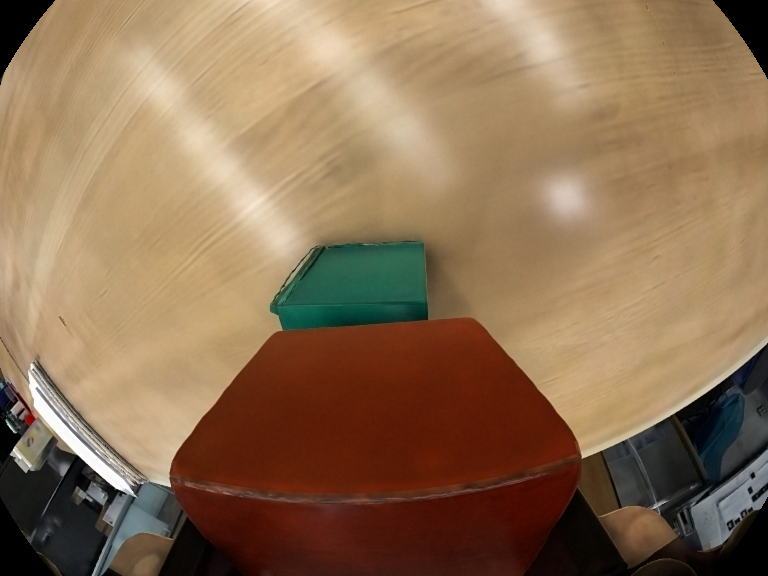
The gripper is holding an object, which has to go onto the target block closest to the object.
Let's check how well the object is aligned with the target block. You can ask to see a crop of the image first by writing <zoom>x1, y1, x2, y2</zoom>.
<zoom>170, 106, 640, 576</zoom>
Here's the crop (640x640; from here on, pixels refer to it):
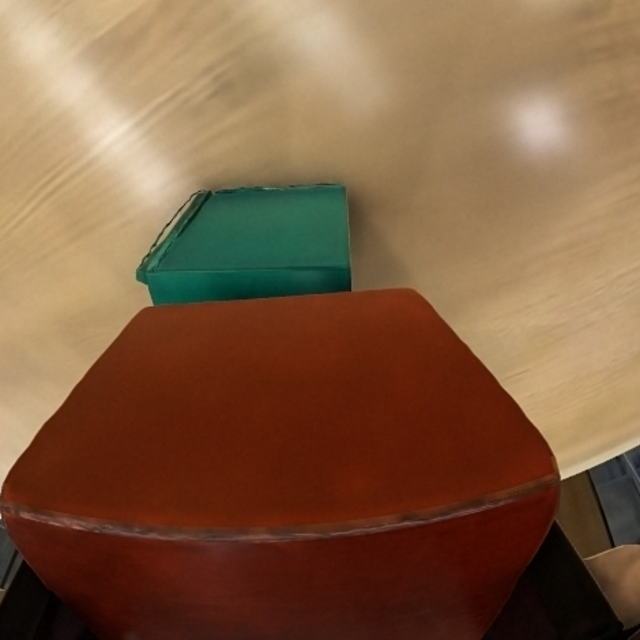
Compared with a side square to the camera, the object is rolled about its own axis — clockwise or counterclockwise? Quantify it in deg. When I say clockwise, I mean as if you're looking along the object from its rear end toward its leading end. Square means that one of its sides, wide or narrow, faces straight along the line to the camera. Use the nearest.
counterclockwise, 3°
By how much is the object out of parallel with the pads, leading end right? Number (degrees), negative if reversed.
0
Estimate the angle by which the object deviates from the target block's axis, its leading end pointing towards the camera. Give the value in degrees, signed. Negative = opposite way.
-16
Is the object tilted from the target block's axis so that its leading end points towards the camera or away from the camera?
away
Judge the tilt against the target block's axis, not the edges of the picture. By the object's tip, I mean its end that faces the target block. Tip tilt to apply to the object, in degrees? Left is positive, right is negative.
-4°
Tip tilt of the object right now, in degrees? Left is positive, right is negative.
+4°
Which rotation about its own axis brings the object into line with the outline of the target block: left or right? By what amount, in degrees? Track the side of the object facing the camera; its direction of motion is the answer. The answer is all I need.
left, 1°
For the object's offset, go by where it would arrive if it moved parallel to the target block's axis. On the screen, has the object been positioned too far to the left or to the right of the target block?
It has been positioned too far to the right.
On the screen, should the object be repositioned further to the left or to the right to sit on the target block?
It should be repositioned further to the left.
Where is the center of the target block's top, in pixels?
(251, 351)
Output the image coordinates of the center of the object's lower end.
(286, 409)
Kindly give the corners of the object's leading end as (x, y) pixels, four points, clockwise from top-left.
(141, 303), (413, 283), (400, 478), (189, 492)
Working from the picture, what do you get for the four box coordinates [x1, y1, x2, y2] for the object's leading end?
[141, 283, 413, 492]
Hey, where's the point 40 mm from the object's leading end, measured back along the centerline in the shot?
(291, 582)
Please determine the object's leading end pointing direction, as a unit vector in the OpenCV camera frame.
[-0.02, -0.24, 0.97]
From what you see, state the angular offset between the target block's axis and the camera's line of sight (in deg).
44°
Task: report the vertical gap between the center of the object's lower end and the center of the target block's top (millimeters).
14.8 mm
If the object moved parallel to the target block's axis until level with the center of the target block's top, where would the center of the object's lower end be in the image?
(293, 360)
